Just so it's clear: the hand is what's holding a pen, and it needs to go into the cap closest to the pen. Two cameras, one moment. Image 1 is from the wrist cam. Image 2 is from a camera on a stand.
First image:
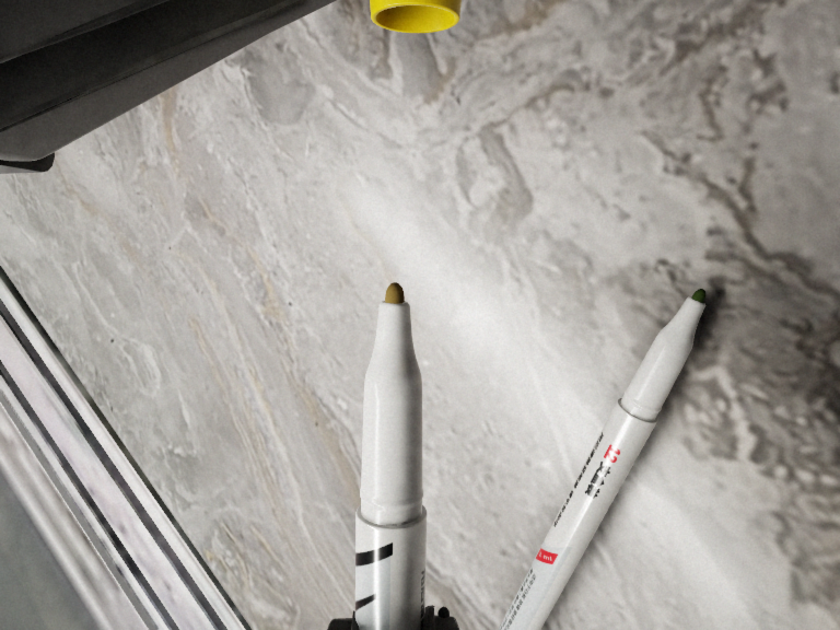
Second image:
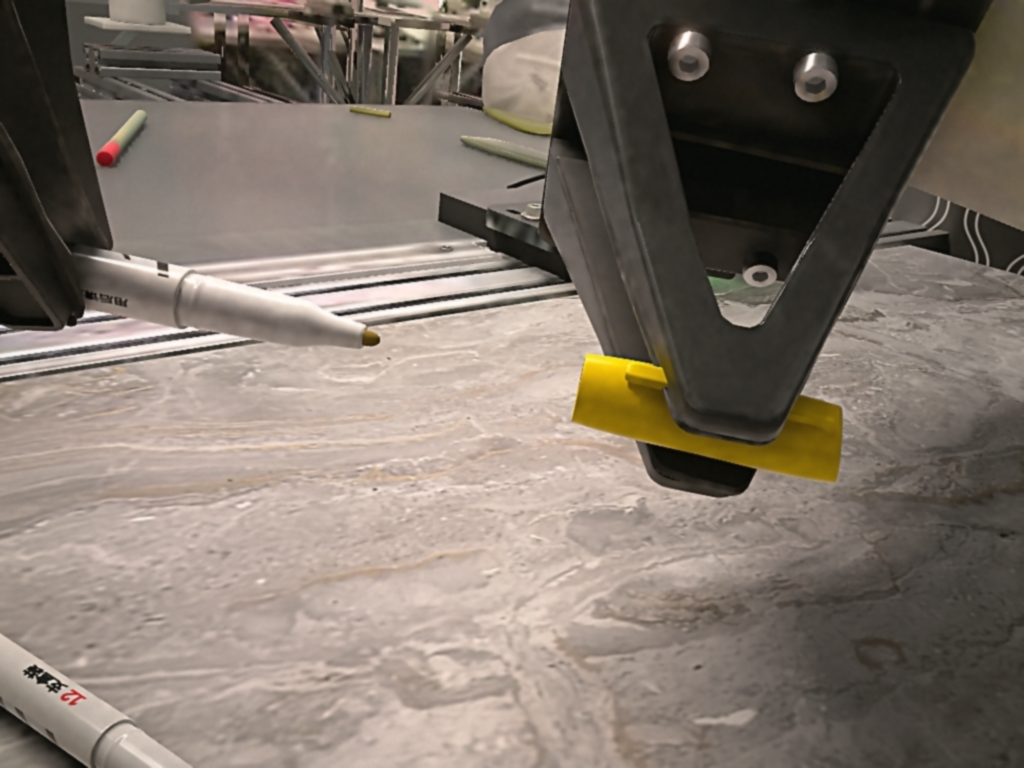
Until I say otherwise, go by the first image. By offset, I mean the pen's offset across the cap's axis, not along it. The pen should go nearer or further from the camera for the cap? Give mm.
Nearer, 2.5 mm.

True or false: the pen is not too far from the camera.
False

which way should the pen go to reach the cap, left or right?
right

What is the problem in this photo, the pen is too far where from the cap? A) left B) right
A
